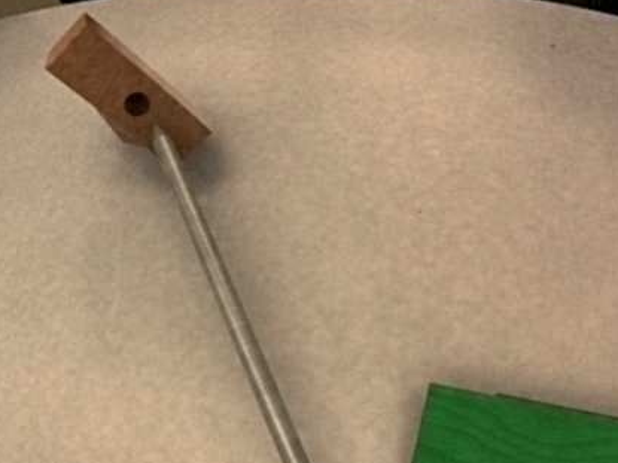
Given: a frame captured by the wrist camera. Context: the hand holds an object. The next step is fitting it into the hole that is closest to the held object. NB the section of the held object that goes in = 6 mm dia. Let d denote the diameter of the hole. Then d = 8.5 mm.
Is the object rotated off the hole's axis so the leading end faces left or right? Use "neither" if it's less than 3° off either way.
neither

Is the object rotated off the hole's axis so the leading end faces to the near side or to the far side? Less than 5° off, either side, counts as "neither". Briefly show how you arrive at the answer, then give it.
Leading end at [156, 127]
50 mm back along its center line: [206, 247]
If it were straight, that would be at [183, 194]
The difference has a component of 66.3 px to the far side
At about 3.22 px/mm, that's 66.3 / 3.22 = 20.6 mm
Its tail end leans asin(20.6 / 50) = 24° that way, so its leading end points to the near side
So: Near side

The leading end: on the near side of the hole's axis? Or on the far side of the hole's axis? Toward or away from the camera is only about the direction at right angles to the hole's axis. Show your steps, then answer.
Leading end at [156, 127], hole at [137, 104]
Gap along the axis ≈ 2.3 mm
Pushed straight in, it lands at [155, 125]
Its miss has a component of 26.3 px to the far side
Scale that way ≈ 2.82 px/mm
Offset = 26.3 / 2.82 = 9.3 mm
So: Far side
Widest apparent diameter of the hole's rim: 27 px
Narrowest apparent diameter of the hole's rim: 24 px
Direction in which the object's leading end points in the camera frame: [-0.37, -0.87, 0.34]
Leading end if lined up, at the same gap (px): [137, 106]
